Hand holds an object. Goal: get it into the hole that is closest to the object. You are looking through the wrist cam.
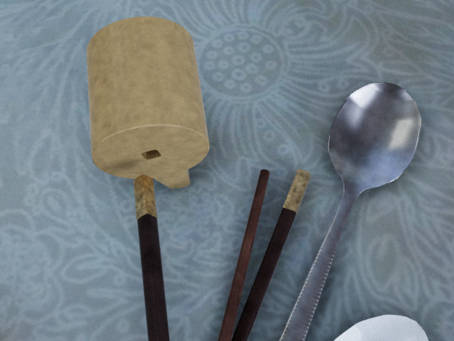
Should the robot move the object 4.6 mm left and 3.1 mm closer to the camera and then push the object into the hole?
Not yet. That move goes the wrong way. Swing the object's back end 14.5° farther from the camera, pivoting on its leading end. Twist it 23.9° clockwise, as seen from its back end. Shift the object 4.6 mm right and 3.1 mm closer to the camera. Then slide it straight in.

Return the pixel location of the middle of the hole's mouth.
(151, 154)

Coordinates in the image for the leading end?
(143, 178)

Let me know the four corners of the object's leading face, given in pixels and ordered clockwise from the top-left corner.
(131, 179), (142, 171), (154, 177), (143, 185)

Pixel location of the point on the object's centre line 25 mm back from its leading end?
(147, 225)

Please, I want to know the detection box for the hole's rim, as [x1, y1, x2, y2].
[139, 149, 162, 160]

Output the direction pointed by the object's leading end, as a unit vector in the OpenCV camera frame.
[-0.13, -0.75, 0.65]

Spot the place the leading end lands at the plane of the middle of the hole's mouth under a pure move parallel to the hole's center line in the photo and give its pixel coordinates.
(141, 158)
